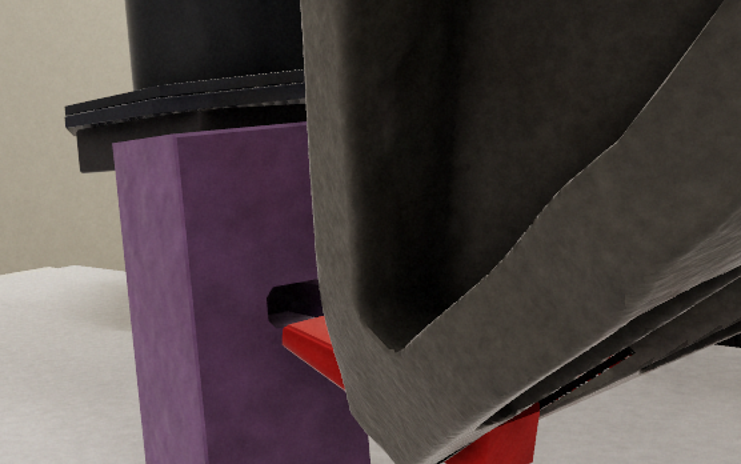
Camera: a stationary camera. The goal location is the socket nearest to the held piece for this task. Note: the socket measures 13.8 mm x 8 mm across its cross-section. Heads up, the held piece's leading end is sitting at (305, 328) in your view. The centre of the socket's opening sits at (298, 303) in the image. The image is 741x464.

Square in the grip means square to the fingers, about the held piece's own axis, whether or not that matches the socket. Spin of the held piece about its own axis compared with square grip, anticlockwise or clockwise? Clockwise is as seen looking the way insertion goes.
Anticlockwise
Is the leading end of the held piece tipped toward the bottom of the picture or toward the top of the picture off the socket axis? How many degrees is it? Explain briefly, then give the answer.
Leading end at (305, 328)
30 mm back along its center line: (440, 405)
If it were straight, that would be at (430, 361)
The difference has a component of 41.7 px toward the bottom of the picture
At about 7.14 px/mm, that's 41.7 / 7.14 = 5.8 mm
Its tail end leans asin(5.8 / 30) = 11° that way, so its leading end points toward the top of the picture
Answer: Up, 11 degrees
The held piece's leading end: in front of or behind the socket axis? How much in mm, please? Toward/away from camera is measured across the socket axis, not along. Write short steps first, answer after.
Leading end at (305, 328), socket at (298, 303)
Gap along the axis ≈ 12.2 mm
Pushed straight in, it lands at (266, 318)
Its miss has a component of 27.2 px toward the viewer
Scale that way ≈ 4.46 px/mm
Offset = 27.2 / 4.46 = 6.1 mm
Answer: In front, 6.1 mm
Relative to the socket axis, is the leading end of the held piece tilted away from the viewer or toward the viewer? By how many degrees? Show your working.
Leading end at (305, 328)
30 mm back along its center line: (440, 405)
If it were straight, that would be at (430, 361)
The difference has a component of 23.3 px away from the viewer
At about 5.41 px/mm, that's 23.3 / 5.41 = 4.3 mm
Its tail end leans asin(4.3 / 30) = 8° that way, so its leading end points toward the viewer
Answer: Toward, 8 degrees
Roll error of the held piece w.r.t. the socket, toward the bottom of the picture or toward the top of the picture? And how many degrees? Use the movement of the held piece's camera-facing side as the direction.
Down, 1 degree
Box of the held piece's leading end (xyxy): [276, 311, 332, 346]
